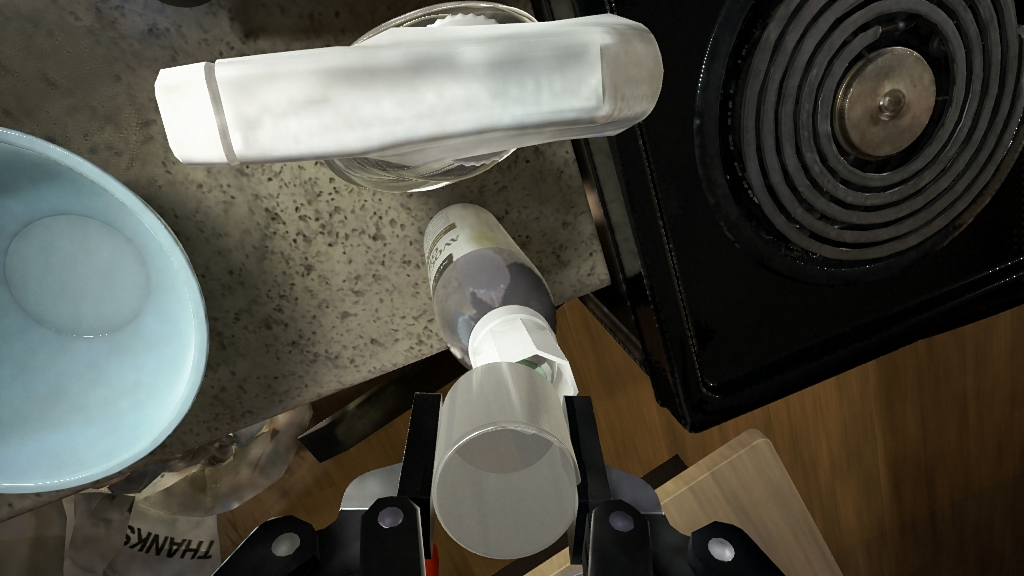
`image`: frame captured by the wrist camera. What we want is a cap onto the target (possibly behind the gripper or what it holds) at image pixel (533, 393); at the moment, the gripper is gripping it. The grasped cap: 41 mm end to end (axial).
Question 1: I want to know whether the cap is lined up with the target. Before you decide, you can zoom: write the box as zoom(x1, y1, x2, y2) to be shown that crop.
zoom(330, 246, 660, 576)
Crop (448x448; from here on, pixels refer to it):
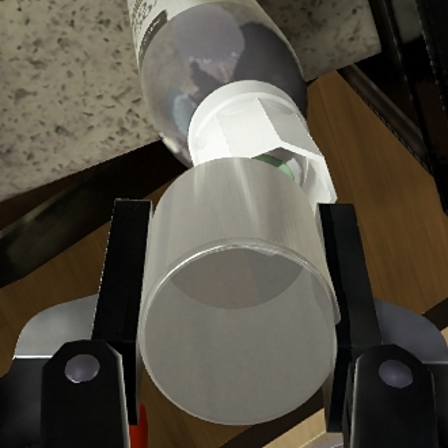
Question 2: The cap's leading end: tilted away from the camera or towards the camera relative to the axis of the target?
Away
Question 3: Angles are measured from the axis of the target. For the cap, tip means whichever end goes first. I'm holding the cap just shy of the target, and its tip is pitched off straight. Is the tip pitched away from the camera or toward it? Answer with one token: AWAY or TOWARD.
AWAY
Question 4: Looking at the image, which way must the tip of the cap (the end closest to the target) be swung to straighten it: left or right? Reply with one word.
left
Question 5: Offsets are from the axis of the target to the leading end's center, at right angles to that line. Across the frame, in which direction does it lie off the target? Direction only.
left
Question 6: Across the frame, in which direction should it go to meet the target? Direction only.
right
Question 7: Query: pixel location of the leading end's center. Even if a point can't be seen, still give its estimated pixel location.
[234, 236]
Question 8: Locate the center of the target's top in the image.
[275, 200]
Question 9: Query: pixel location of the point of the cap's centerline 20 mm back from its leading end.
[236, 278]
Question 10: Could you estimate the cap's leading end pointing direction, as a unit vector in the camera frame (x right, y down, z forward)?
[-0.04, -0.18, 0.98]
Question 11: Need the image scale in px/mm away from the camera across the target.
3.7
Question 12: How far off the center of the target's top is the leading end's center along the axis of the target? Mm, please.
13.7 mm
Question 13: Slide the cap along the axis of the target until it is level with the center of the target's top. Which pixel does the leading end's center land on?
[224, 205]
